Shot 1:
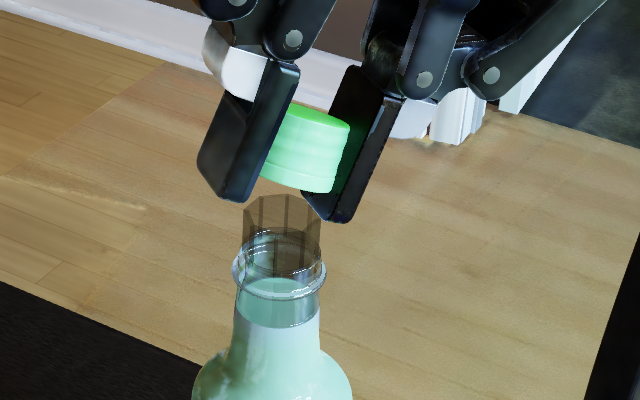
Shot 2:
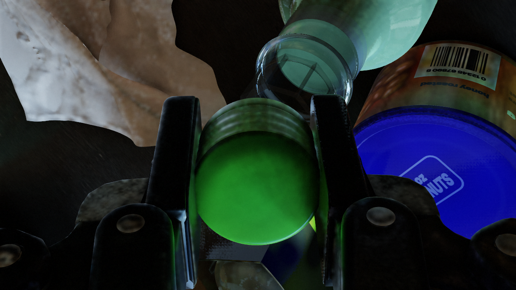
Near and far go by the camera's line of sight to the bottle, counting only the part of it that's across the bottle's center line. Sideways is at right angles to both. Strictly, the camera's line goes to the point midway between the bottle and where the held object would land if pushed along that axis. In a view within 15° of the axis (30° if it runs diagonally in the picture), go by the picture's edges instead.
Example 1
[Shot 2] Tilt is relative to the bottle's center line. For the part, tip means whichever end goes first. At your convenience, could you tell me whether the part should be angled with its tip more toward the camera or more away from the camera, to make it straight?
Toward
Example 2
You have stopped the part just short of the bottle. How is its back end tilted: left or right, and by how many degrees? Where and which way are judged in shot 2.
Right, 13°
